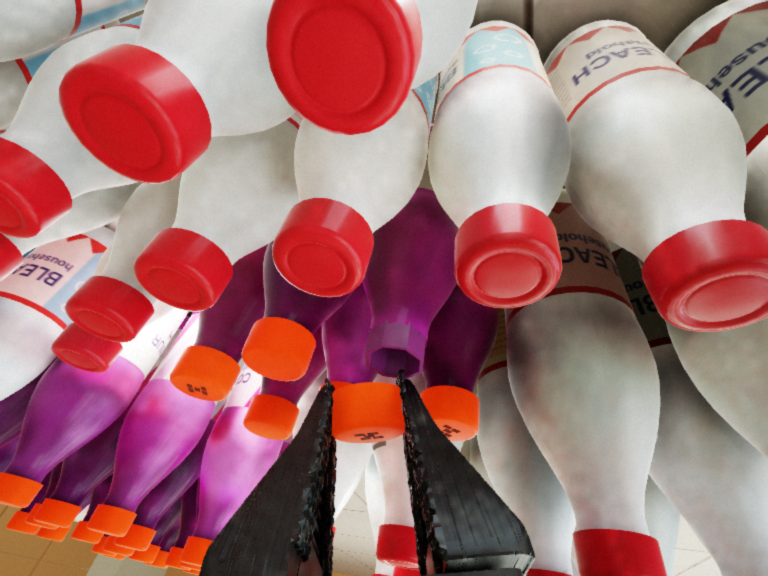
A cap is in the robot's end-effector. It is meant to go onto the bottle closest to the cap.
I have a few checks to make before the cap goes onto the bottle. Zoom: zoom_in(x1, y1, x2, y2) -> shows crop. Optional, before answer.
zoom_in(270, 320, 460, 510)
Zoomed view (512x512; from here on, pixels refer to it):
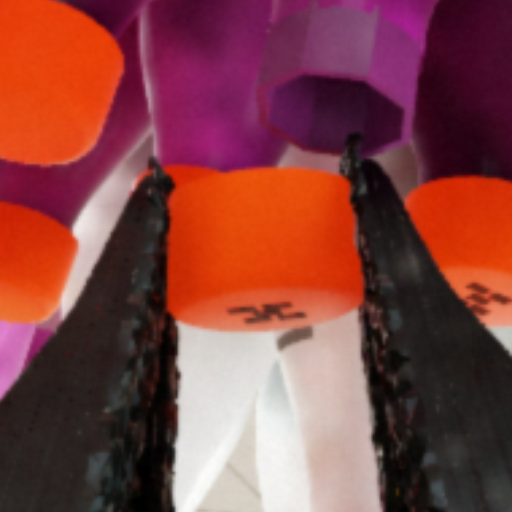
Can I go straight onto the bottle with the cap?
No. Tilt the cap's back end 14° to the left and 7° nearer to the camera, pivoting on its leading end. Move the cap 8.3 mm to the right and 14.0 mm nearer to the camera. Then slide it straight on.
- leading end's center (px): (262, 202)
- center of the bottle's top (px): (334, 115)
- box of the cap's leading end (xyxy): [162, 167, 360, 233]
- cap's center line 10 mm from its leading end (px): (265, 270)
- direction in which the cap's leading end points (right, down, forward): [-0.07, -0.83, 0.56]
